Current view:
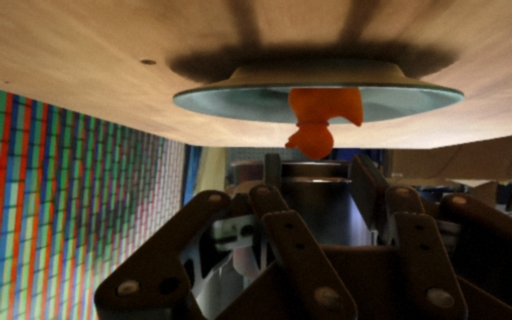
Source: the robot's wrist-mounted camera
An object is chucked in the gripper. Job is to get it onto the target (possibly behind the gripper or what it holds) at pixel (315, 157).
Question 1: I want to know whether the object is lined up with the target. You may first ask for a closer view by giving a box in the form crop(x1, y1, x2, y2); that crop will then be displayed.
crop(210, 50, 410, 250)
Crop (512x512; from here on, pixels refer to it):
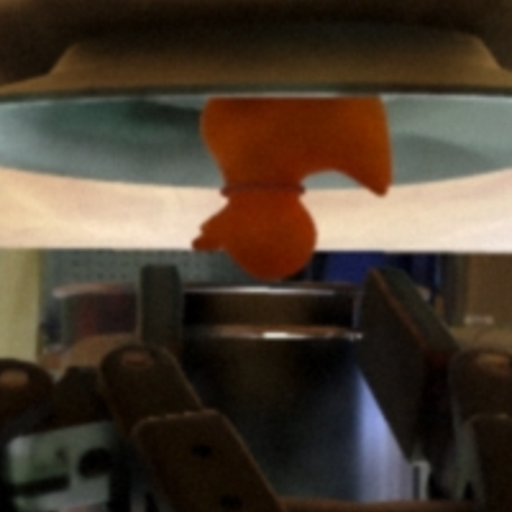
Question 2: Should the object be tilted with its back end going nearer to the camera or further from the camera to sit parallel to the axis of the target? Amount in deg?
1 degree further
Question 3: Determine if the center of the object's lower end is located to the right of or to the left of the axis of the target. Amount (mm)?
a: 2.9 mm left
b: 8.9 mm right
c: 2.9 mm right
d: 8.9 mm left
d
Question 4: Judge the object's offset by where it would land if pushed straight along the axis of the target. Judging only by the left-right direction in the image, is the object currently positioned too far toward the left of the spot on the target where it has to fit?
Yes
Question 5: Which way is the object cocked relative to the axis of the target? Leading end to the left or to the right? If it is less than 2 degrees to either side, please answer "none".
none
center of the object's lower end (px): [235, 289]
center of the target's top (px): [270, 275]
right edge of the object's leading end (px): [428, 289]
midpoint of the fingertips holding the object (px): [265, 307]
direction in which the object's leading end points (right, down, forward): [0.01, -1.00, 0.06]
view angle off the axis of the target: 87 degrees
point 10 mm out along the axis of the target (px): [270, 314]
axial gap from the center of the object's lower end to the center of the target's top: 3.7 mm
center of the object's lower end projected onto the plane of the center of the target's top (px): [235, 275]
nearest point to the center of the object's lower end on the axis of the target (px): [270, 290]
